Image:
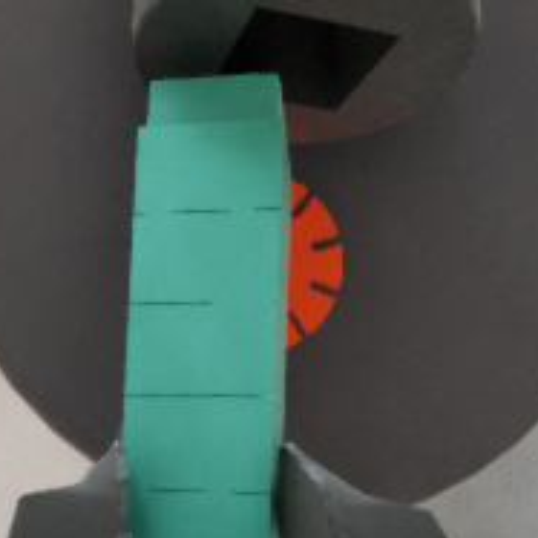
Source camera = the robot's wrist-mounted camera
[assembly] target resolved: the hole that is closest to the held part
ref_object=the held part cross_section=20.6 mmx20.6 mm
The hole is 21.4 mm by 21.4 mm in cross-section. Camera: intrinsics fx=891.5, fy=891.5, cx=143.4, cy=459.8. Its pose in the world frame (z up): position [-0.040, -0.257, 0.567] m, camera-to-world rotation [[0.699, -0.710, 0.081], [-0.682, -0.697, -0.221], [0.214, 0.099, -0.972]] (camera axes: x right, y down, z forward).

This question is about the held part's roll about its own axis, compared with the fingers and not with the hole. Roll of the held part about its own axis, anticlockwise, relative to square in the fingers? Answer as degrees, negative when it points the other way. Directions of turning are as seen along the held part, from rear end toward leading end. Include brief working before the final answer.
Across its leading end, its midline runs from (161, 110) to (282, 103)
Square in the fingers, that would run from (160, 103) to (282, 110)
So it's rolled about 14° anticlockwise
Final answer: 14
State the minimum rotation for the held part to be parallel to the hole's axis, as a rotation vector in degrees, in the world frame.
[-1, 1, -1]
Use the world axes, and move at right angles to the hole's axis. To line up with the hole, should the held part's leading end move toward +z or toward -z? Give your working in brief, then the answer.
Move to the right ≈ 11.4 mm, along [0.65, -0.68, 0.32]
Move further from the camera ≈ -3.5 mm, along [0.06, -0.38, -0.92]
z: 11.4 × 0.32 + -3.5 × -0.92 = 6.9 mm
Final answer: +z
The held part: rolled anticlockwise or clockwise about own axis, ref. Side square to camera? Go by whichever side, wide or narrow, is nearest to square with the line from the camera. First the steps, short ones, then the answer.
Across its leading end, its midline runs from (161, 110) to (282, 103)
Square to the camera, that would run from (160, 106) to (282, 108)
So it's rolled about 9° anticlockwise
Final answer: anticlockwise
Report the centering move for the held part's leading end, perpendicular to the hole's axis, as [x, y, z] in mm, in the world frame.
[7.2, -6.5, 6.9]
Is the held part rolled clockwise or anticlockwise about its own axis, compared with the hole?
anticlockwise
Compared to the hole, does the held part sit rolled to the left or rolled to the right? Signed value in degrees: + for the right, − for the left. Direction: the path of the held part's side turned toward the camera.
-25
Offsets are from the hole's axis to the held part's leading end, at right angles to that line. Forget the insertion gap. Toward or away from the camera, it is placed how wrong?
Too far away from the camera
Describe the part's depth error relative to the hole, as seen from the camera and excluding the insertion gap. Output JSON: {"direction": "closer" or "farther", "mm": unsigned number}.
{"direction": "farther", "mm": 3.5}
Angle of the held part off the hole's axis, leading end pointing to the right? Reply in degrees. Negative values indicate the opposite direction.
0
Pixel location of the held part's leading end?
(221, 107)
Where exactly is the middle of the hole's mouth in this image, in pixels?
(299, 63)
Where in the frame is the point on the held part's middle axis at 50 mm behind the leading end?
(207, 432)
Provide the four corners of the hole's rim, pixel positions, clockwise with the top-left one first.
(256, 6), (401, 36), (335, 111), (209, 88)
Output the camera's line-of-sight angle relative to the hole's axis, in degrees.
59°
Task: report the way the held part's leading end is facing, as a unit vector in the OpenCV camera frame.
[0.05, -0.99, 0.10]
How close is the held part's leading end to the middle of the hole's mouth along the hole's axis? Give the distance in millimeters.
4.9 mm
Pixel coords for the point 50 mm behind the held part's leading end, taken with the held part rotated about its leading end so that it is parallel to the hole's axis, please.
(205, 430)
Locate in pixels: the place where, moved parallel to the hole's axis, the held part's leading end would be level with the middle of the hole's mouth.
(222, 77)
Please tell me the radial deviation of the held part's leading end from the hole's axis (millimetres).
11.9 mm
